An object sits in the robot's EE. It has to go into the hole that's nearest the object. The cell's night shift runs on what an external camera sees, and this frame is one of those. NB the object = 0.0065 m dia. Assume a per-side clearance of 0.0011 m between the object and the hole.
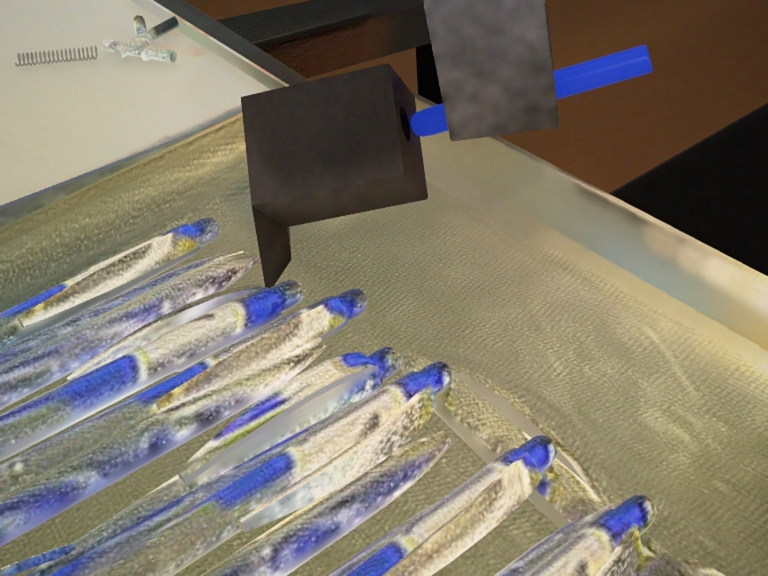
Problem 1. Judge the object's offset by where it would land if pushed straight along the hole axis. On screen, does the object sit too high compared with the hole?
No
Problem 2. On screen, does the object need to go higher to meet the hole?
Yes
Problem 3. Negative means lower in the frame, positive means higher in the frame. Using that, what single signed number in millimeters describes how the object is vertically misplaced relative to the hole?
-1 mm
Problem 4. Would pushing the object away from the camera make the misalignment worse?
Yes
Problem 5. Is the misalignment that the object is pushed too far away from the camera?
Yes
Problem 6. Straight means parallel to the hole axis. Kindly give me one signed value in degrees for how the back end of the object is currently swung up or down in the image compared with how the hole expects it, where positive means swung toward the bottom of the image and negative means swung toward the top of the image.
-4°
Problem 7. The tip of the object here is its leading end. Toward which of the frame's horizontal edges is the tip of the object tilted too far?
Toward the bottom edge
